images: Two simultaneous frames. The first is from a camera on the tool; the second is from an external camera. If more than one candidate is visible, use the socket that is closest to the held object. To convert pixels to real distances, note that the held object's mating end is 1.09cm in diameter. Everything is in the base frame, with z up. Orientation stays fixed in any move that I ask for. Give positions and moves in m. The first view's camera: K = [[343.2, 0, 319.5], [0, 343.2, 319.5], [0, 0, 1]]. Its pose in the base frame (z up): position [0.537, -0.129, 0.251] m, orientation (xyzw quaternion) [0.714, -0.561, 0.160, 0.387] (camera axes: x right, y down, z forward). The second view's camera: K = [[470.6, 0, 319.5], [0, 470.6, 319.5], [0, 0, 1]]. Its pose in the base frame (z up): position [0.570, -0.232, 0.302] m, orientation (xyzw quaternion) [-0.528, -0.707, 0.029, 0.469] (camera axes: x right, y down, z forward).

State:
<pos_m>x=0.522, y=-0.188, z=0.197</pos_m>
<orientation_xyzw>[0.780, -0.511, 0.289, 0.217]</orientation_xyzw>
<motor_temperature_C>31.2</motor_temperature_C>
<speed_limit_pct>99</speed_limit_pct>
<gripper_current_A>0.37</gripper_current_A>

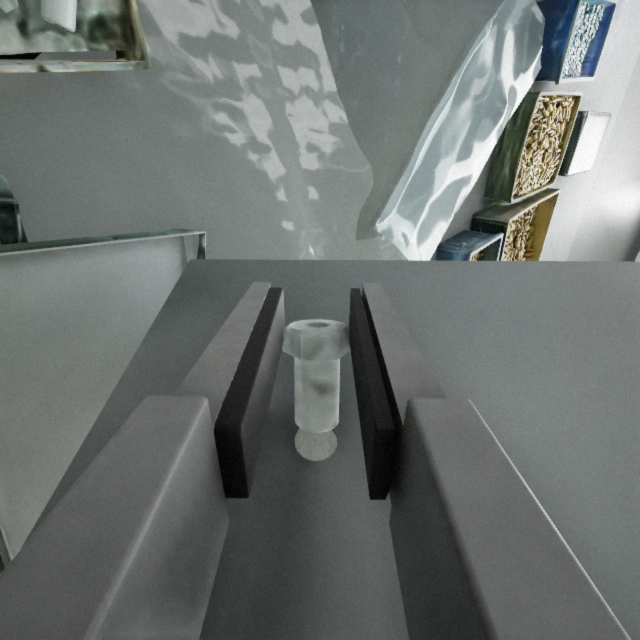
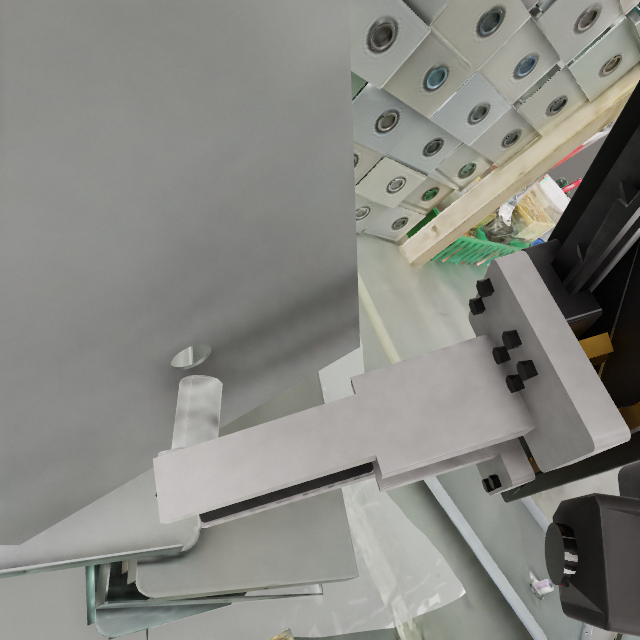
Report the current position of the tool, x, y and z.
x=0.522, y=-0.188, z=0.197
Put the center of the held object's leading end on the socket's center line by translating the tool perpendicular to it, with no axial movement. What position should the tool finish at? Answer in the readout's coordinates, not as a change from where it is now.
x=0.522, y=-0.188, z=0.197
